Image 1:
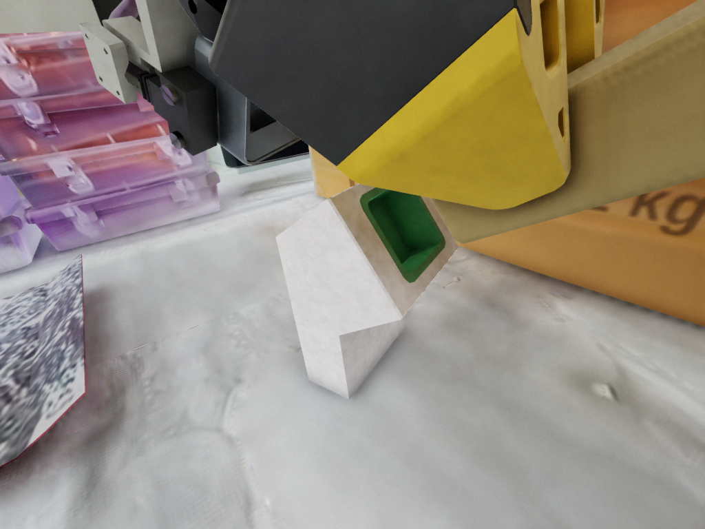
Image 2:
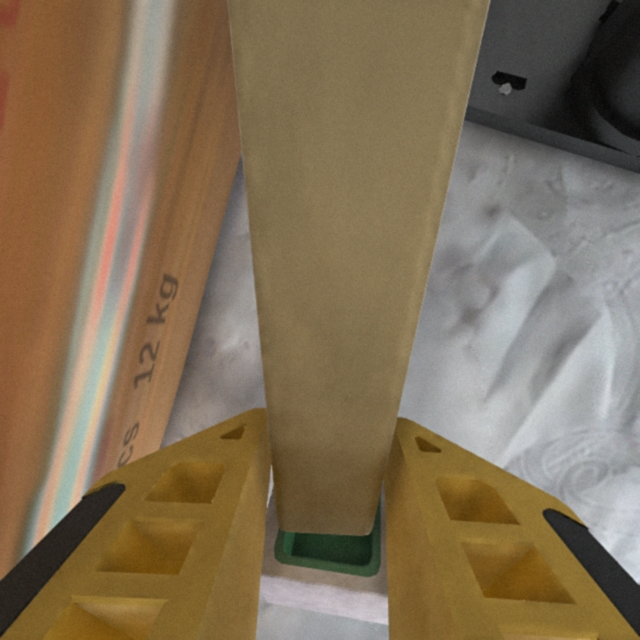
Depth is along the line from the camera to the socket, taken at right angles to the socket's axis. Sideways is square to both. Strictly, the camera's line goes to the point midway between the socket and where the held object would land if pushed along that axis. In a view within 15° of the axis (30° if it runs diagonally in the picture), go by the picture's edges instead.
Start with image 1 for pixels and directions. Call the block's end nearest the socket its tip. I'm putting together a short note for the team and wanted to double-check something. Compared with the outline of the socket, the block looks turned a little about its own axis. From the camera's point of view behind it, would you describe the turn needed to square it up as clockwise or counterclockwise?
Clockwise

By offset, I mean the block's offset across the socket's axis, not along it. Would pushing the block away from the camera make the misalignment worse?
No

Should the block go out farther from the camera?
Yes

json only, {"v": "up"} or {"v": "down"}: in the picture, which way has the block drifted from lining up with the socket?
{"v": "up"}

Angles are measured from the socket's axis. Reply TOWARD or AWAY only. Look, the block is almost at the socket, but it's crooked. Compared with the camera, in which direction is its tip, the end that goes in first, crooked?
AWAY

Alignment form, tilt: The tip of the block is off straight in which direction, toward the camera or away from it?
The tip is off straight by 7° away from the camera.

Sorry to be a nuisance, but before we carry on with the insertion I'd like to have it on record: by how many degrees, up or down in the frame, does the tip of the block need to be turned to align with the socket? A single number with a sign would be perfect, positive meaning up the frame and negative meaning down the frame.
-5°

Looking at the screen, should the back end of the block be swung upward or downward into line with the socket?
upward

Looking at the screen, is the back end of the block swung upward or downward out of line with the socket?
downward
